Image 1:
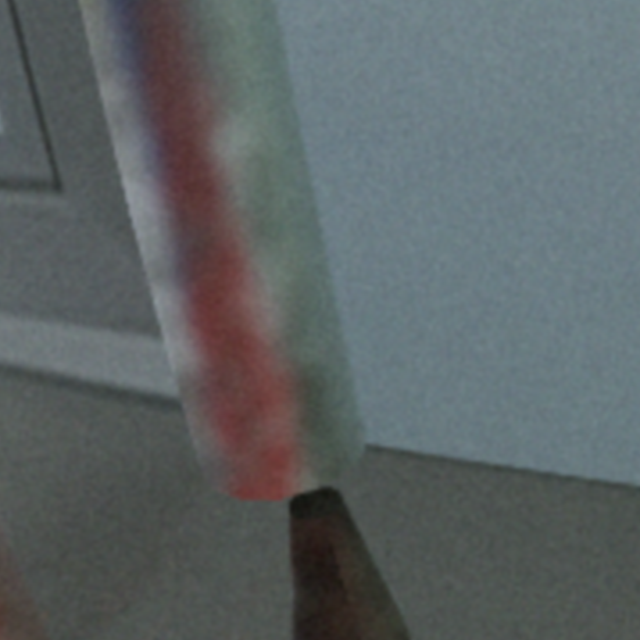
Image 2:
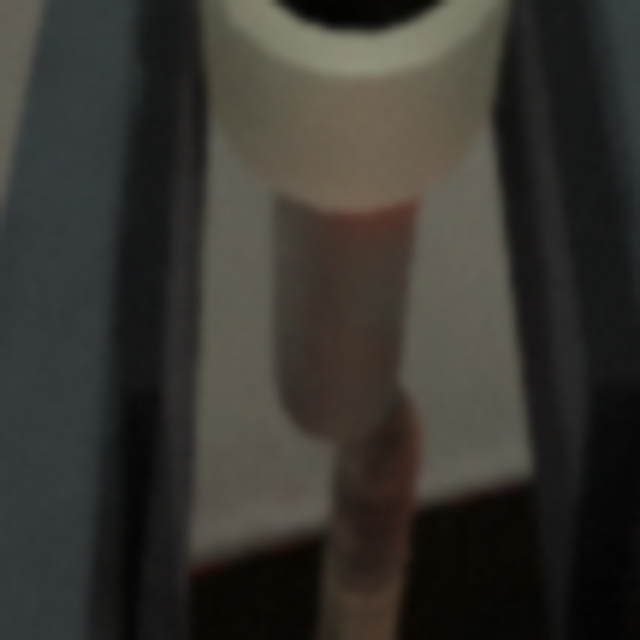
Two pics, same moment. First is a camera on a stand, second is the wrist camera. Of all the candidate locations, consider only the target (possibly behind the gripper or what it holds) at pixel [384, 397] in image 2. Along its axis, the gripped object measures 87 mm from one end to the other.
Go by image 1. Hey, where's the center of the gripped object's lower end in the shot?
(284, 452)
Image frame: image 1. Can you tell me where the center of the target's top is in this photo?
(314, 502)
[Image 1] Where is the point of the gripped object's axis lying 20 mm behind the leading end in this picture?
(221, 193)
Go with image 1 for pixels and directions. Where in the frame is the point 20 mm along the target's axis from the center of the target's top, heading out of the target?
(249, 238)
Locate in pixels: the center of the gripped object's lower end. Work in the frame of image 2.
(337, 369)
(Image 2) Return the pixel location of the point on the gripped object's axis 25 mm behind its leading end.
(342, 270)
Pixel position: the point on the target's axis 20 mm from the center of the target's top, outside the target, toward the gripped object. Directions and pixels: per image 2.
(392, 323)
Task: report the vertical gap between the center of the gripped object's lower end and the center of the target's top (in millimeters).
2
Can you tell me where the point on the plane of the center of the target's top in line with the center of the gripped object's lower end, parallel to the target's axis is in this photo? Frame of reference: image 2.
(337, 375)
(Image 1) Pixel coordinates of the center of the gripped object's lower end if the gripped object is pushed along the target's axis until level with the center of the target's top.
(289, 472)
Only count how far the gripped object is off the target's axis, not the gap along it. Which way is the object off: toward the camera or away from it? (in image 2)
Away from the camera, 1 mm.
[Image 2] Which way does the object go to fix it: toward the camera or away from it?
Toward the camera, 1 mm.
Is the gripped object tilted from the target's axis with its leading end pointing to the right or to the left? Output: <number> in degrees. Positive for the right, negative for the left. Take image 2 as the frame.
0
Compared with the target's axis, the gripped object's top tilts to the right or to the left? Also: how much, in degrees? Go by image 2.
0°
